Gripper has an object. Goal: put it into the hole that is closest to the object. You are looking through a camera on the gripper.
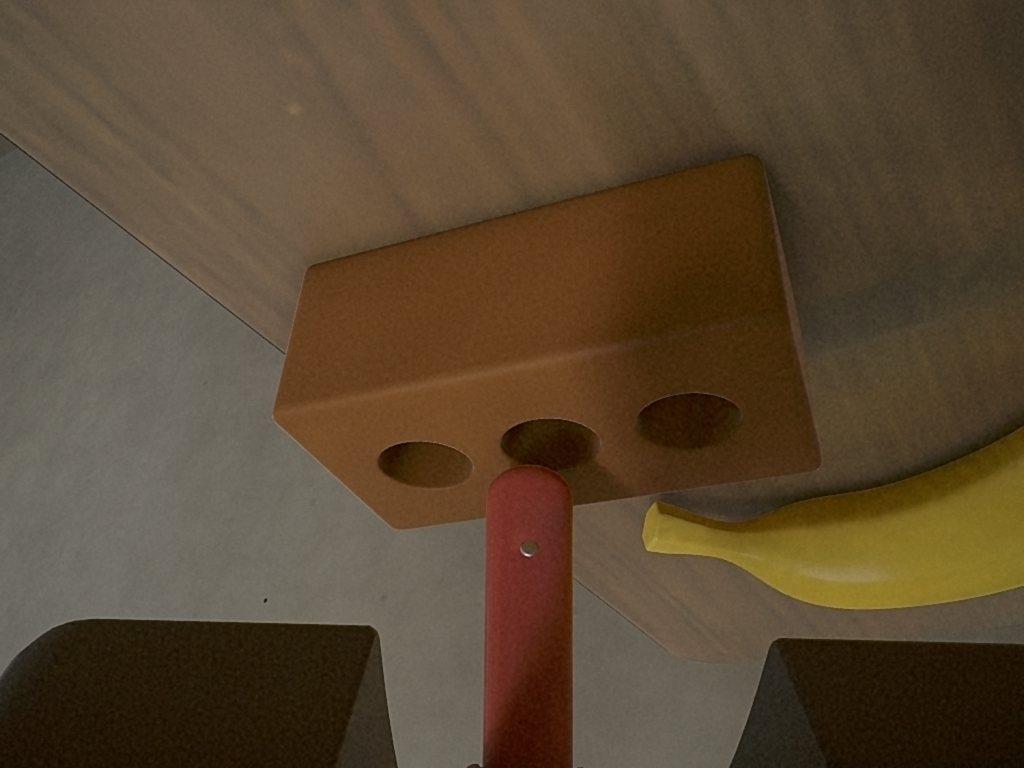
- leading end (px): [529, 471]
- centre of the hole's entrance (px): [550, 445]
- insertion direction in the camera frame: [0.03, -0.82, 0.57]
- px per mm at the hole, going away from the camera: 2.6
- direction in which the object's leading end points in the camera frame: [0.02, -0.86, 0.52]
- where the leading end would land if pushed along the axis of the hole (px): [530, 445]
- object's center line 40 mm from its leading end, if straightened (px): [525, 675]
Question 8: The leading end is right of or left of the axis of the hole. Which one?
left
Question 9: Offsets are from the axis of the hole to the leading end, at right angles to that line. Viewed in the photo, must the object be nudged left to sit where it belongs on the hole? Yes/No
No
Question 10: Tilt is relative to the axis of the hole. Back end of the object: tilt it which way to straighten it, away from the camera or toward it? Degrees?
Toward the camera, 4°
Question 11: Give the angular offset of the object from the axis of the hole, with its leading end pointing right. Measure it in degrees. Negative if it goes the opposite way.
-1
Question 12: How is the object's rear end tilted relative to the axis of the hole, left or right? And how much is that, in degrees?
right, 1°
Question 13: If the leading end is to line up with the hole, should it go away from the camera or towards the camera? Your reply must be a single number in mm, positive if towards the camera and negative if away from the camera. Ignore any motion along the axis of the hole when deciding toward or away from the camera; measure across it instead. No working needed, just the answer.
+0.1
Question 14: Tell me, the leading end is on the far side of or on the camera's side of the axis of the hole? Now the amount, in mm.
far side, 0.1 mm
